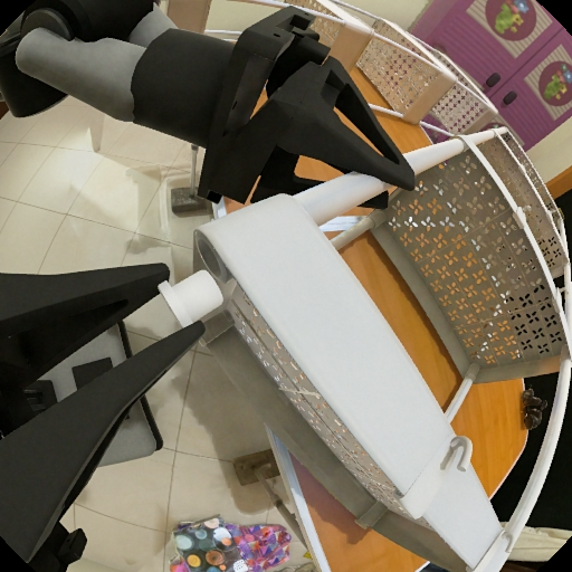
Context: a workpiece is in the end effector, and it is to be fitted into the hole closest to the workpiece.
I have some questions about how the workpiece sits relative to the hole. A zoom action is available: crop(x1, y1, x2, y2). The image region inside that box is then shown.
crop(140, 220, 300, 380)
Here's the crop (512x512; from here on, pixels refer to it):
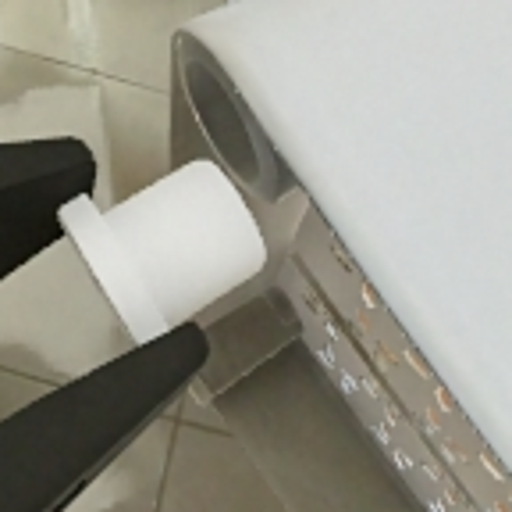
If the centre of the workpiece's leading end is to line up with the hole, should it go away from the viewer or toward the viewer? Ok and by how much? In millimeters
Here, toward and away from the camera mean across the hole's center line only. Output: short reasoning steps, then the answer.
Leading end at [234, 211], hole at [222, 122]
Gap along the axis ≈ 2.6 mm
Pushed straight in, it lands at [255, 198]
Its miss has a component of 8.1 px away from the viewer
Scale that way ≈ 2.44 px/mm
Offset = 8.1 / 2.44 = 3.3 mm
Final answer: 3.3 mm toward
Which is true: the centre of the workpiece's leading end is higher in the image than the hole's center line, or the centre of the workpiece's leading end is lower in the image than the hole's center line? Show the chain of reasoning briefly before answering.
Leading end at [234, 211], hole at [222, 122]
Gap along the axis ≈ 2.6 mm
Pushed straight in, it lands at [255, 198]
Its miss has a component of 81.9 px toward the bottom of the picture
Scale that way ≈ 9.92 px/mm
Offset = 81.9 / 9.92 = 8.3 mm
Final answer: lower
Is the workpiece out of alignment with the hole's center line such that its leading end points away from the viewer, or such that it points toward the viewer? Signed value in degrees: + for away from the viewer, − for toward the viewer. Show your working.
If it were straight, the workpiece would be seen about 78° from end-on
It's seen about 78° from end-on
Its back end leans 78 - 78 = 0°
Final answer: 0
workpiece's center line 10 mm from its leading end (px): [151, 262]
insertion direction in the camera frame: [0.75, -0.50, 0.44]
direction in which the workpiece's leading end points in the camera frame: [0.75, -0.50, 0.42]
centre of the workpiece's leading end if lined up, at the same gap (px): [199, 135]
